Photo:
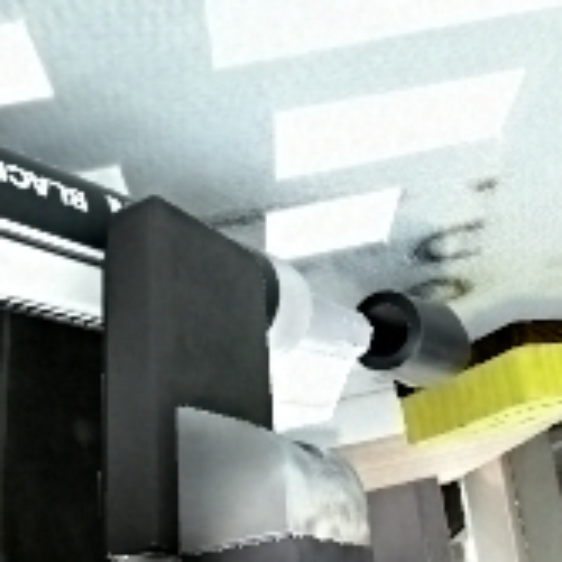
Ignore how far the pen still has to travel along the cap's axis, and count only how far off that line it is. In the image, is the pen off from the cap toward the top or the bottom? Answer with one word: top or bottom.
bottom
